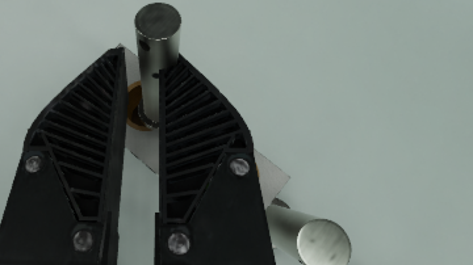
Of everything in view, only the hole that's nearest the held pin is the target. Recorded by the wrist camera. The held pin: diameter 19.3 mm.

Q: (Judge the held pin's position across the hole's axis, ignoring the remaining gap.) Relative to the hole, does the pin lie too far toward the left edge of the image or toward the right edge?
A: It lies too far toward the right edge.
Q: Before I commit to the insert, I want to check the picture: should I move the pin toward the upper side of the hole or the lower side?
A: Move it toward the upper side in the picture.
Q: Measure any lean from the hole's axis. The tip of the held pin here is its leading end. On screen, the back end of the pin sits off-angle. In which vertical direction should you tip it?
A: Down
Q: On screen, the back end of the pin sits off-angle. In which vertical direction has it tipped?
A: Up
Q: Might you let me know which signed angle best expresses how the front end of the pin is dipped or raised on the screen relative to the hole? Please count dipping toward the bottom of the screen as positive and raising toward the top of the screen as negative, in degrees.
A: +13°
